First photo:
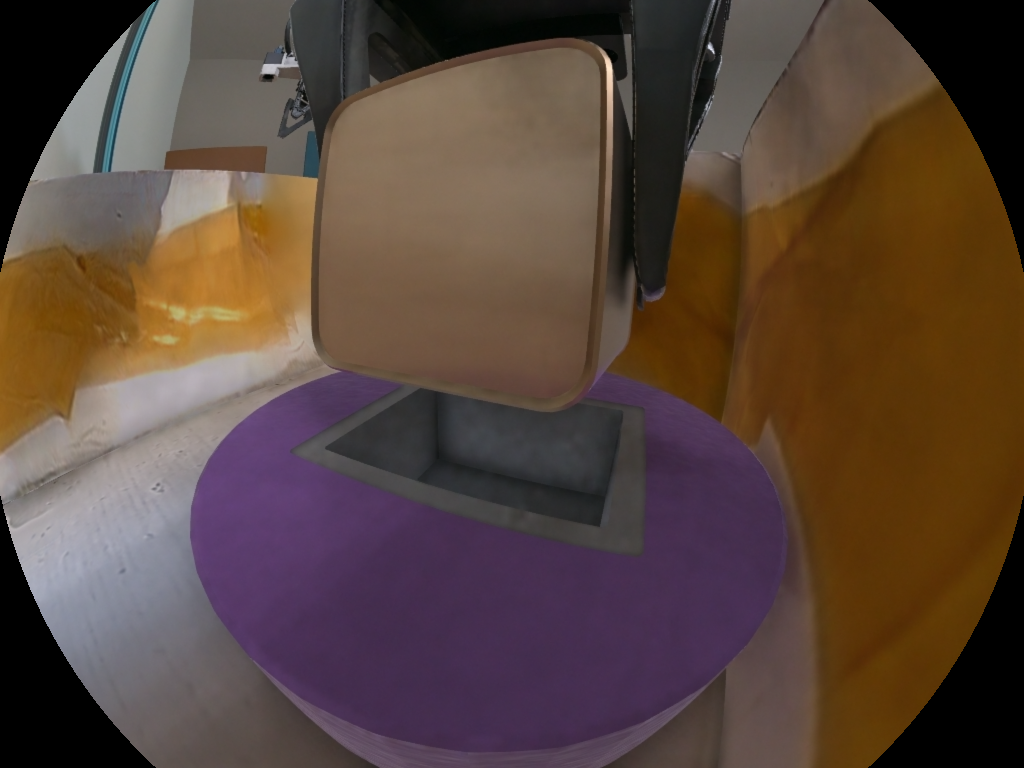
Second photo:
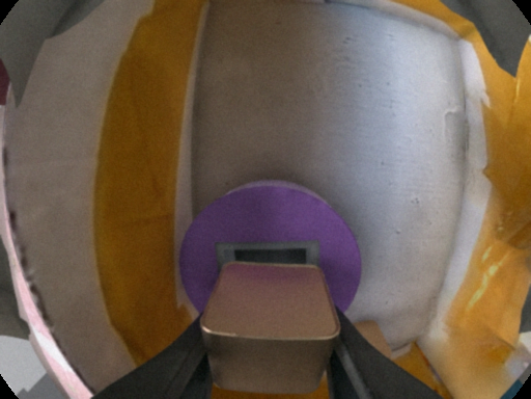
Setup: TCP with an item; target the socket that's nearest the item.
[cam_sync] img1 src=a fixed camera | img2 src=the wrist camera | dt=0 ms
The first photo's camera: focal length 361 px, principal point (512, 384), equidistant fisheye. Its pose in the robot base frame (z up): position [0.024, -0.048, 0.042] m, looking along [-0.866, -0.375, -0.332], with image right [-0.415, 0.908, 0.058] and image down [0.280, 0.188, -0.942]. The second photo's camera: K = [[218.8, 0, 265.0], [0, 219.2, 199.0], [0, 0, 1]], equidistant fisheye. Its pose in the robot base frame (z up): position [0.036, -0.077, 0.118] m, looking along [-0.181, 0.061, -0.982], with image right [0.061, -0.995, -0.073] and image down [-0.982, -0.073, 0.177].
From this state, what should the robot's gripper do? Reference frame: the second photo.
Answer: Swing the item's rear end 4° nearer to the camera, pivoting on its leading end. Twist it 5° anticlockwise, as seen from its rear end. Shift the item 2.3 mm to the left. Then slide it straight in.
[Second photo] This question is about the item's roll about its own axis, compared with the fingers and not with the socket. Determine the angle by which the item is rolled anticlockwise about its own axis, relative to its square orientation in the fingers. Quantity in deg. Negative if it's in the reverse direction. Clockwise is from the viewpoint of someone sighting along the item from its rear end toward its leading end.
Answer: -3
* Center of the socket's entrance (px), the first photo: (492, 429)
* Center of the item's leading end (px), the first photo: (484, 364)
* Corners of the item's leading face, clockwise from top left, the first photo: (318, 369), (446, 339), (616, 362), (572, 423)
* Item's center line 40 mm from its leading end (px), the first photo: (497, 144)
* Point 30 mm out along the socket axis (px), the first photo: (500, 263)
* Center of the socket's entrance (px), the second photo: (268, 282)
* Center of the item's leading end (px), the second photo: (271, 295)
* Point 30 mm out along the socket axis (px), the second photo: (264, 316)
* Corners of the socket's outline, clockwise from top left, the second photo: (223, 249), (311, 247), (308, 309), (231, 308)
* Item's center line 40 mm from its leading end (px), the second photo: (268, 358)
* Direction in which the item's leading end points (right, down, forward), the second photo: [0.05, -0.24, 0.97]
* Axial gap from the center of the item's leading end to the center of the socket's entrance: 12.2 mm
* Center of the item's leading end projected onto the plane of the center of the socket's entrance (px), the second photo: (272, 282)
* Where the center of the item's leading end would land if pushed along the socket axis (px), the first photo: (482, 425)
